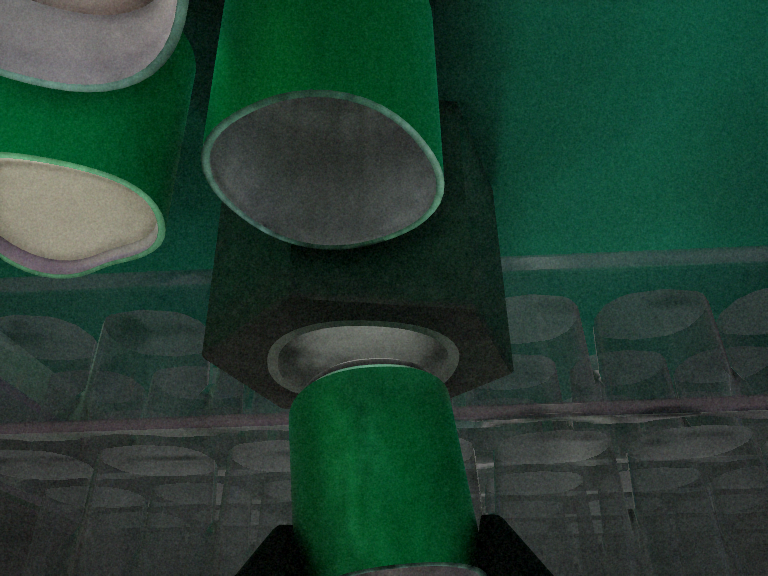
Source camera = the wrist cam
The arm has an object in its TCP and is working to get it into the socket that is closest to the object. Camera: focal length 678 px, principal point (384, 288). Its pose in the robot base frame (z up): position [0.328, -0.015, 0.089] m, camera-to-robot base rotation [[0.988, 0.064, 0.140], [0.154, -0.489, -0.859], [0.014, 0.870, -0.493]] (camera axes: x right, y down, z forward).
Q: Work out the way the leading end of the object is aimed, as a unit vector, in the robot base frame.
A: [-0.08, -0.20, -0.98]
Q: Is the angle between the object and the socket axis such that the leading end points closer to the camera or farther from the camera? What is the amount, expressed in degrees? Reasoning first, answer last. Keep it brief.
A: If it were straight, the object would be seen about 69° from end-on
It's seen about 59° from end-on
Its rear end leans 69 - 59 = 10° closer to the camera, so its leading end points farther from the camera
So: farther, 10°
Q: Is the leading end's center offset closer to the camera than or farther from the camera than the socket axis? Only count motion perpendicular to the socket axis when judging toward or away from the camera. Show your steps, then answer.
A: Leading end at (366, 393), socket at (362, 366)
Gap along the axis ≈ 3.4 mm
Pushed straight in, it lands at (366, 376)
Its miss has a component of 9.9 px farther from the camera
Scale that way ≈ 2.14 px/mm
Offset = 9.9 / 2.14 = 4.6 mm
So: farther
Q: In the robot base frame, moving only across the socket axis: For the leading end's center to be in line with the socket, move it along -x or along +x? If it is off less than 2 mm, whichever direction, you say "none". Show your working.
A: Move right ≈ -0.7 mm, along [0.99, 0.13, 0.00]
Move farther from the camera ≈ -4.6 mm, along [0.13, -0.99, 0.00]
x: -0.7 × 0.99 + -4.6 × 0.13 = -1.3 mm
So: none
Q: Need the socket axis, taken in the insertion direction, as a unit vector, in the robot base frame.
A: [0.00, 0.00, -1.00]
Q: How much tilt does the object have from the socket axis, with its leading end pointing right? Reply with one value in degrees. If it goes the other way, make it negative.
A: -6
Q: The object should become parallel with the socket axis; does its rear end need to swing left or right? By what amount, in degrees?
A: left, 6°
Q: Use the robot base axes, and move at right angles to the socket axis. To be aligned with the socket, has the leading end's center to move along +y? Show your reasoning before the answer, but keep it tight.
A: Move right ≈ -0.7 mm, along [0.99, 0.13, 0.00]
Move farther from the camera ≈ -4.6 mm, along [0.13, -0.99, 0.00]
y: -0.7 × 0.13 + -4.6 × -0.99 = 4.5 mm
So: yes
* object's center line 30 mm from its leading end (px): (387, 562)
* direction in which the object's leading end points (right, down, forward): [-0.12, -0.76, 0.64]
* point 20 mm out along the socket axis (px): (362, 480)
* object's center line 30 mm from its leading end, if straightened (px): (366, 572)
